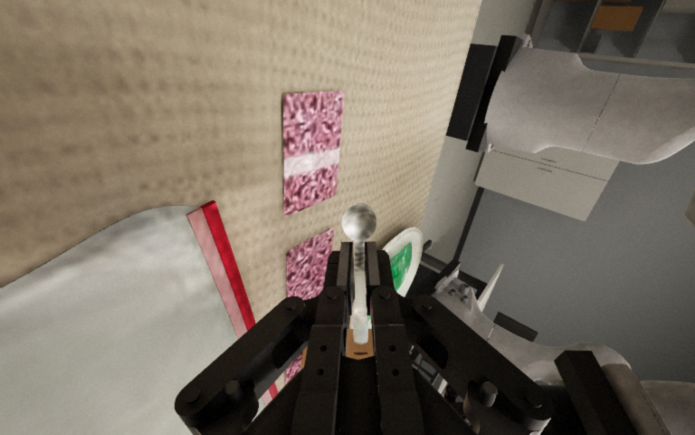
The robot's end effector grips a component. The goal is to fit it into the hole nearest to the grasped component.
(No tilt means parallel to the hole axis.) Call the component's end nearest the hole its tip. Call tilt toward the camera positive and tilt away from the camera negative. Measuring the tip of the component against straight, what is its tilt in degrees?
-7°

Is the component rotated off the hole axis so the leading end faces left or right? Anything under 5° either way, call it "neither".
neither

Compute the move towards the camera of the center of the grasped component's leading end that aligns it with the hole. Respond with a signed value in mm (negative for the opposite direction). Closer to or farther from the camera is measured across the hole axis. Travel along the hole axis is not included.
-4

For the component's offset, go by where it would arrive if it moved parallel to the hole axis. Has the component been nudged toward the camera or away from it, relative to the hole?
Toward it
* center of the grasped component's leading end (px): (360, 343)
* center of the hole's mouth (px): (360, 353)
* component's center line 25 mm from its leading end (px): (360, 333)
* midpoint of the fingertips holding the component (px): (358, 261)
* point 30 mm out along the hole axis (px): (359, 338)
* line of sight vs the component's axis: 20°
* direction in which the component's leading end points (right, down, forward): [0.04, 0.67, 0.74]
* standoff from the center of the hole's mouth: 28 mm
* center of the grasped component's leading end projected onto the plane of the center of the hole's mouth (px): (361, 357)
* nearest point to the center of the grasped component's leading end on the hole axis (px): (359, 339)
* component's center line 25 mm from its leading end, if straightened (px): (359, 330)
